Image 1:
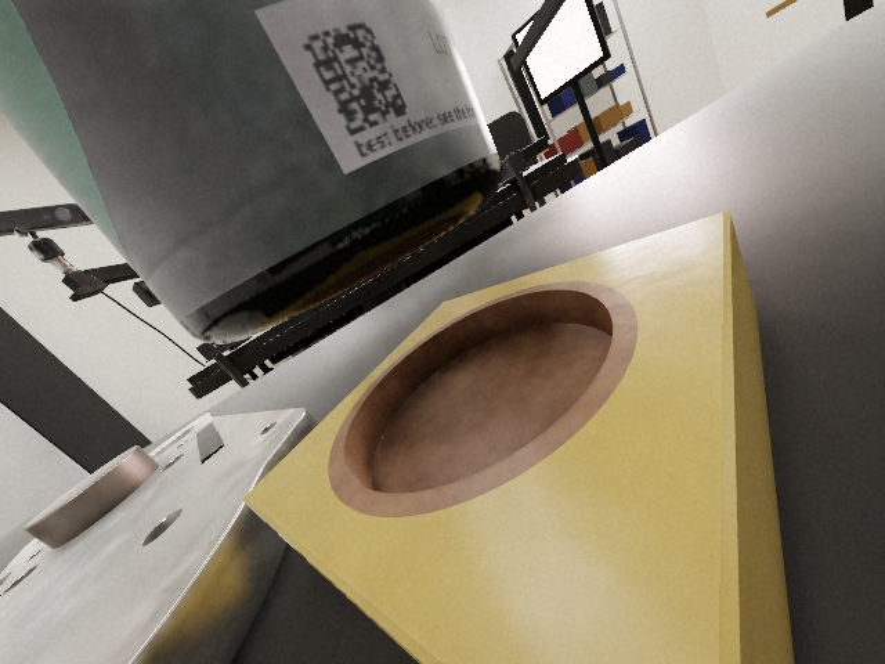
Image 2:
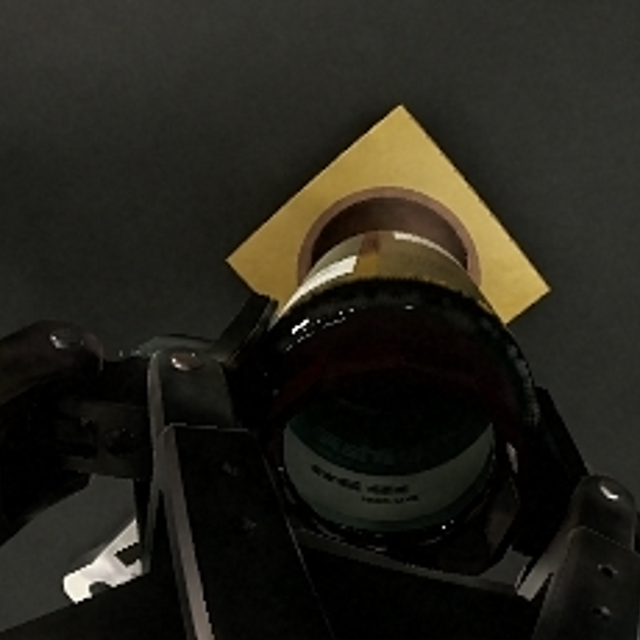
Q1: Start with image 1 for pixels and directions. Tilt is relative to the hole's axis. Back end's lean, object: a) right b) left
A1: a
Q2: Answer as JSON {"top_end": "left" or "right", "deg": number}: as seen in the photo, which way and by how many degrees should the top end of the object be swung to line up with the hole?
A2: {"top_end": "left", "deg": 3.8}
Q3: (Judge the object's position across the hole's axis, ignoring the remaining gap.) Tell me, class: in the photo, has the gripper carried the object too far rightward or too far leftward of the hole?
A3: It has carried it too far leftward.
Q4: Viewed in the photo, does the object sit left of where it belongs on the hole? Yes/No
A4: Yes
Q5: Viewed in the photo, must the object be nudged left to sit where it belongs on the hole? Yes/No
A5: No
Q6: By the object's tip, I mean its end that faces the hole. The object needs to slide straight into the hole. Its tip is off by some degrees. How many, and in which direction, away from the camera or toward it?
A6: 1.9 degrees, away from the camera.
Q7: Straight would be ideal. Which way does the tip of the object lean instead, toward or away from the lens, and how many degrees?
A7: Away from the lens, 1.9°
